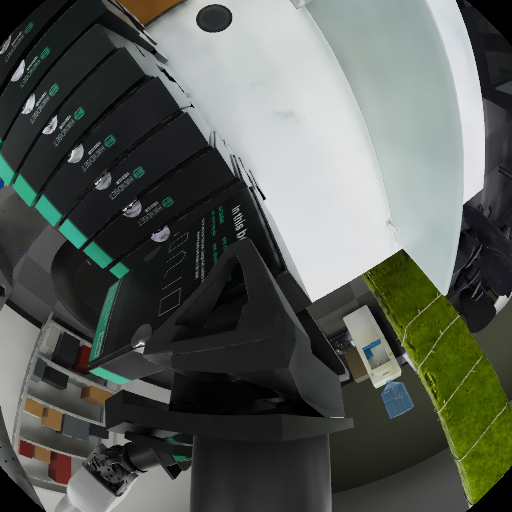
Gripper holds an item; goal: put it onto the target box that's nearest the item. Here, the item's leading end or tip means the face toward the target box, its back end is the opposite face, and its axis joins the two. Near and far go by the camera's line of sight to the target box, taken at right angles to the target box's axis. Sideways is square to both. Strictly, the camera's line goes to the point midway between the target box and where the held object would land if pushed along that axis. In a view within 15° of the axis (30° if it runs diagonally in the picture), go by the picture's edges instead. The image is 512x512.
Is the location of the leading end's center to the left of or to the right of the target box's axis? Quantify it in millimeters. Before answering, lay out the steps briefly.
Leading end at (176, 254), target box at (172, 240)
Gap along the axis ≈ 25.5 mm
Pushed straight on, it lands at (179, 240)
Its miss has a component of 6.4 px to the right
Scale that way ≈ 0.89 px/mm
Offset = 6.4 / 0.89 = 7.2 mm
So: 7.2 mm right
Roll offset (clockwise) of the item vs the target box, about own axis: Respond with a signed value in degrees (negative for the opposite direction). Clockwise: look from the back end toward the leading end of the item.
-3
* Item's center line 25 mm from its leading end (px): (174, 271)
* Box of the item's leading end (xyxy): [112, 185, 268, 303]
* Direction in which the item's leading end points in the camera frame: [-0.18, -0.63, 0.76]
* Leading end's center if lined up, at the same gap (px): (169, 255)
